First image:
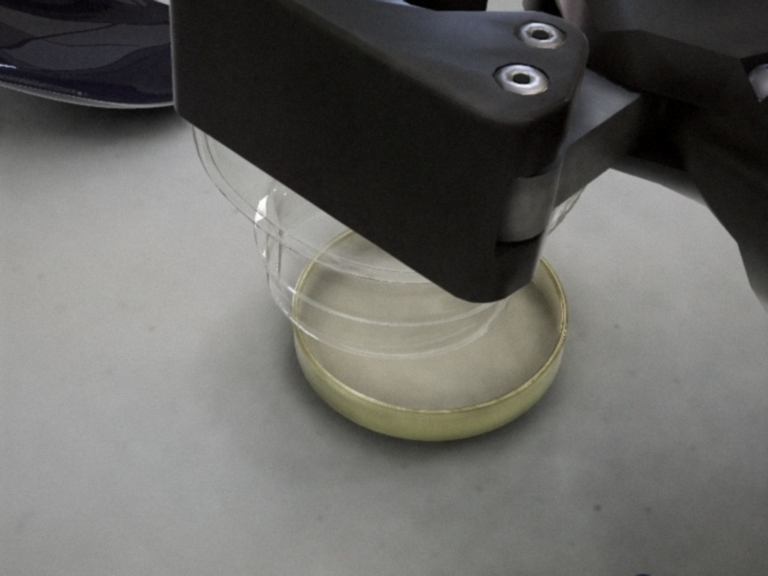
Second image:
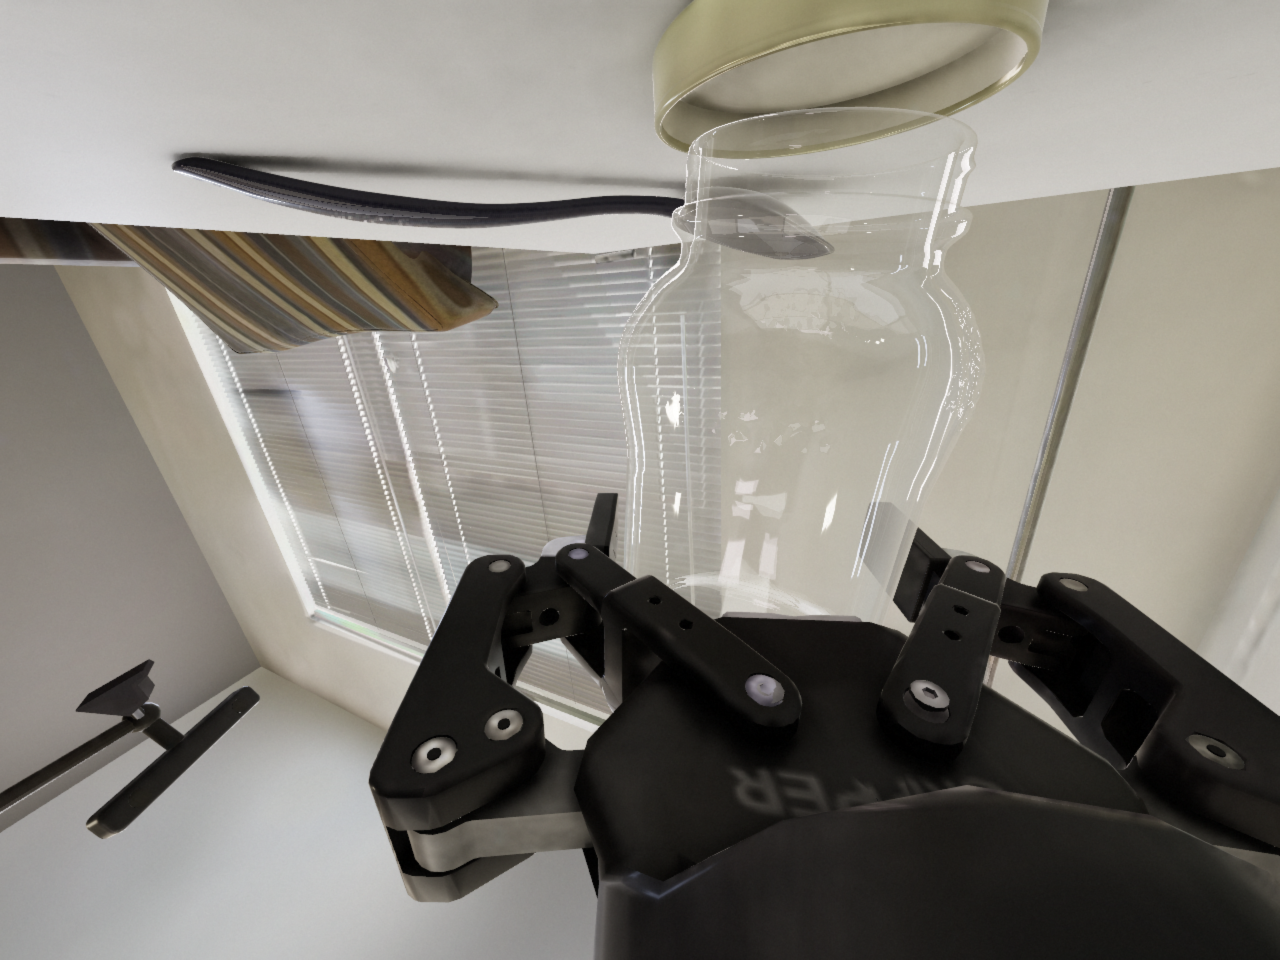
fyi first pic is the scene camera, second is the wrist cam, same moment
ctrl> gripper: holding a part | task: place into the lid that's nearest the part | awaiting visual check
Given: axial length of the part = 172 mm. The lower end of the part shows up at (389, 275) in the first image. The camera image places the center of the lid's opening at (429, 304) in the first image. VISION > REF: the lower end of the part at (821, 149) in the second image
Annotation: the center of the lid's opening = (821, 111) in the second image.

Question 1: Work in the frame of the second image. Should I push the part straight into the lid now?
Not yet. Swing the part's rear end 7° right, pivoting on its leading end. Move the part 11.1 mm to the near side. Then push it straight in.
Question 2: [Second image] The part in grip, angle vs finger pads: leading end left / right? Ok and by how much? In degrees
Right, 1°
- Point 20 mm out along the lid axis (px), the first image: (432, 244)
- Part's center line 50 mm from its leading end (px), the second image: (782, 376)
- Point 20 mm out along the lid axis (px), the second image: (814, 226)
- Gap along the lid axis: 4.1 mm
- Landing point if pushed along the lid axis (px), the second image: (822, 127)
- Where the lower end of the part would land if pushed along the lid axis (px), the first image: (389, 287)
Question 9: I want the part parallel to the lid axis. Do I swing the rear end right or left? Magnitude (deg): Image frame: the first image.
Left, 4°
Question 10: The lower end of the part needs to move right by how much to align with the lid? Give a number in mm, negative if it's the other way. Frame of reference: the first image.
9.7
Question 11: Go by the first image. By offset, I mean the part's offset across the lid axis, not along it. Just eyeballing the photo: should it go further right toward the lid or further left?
It should go further right.
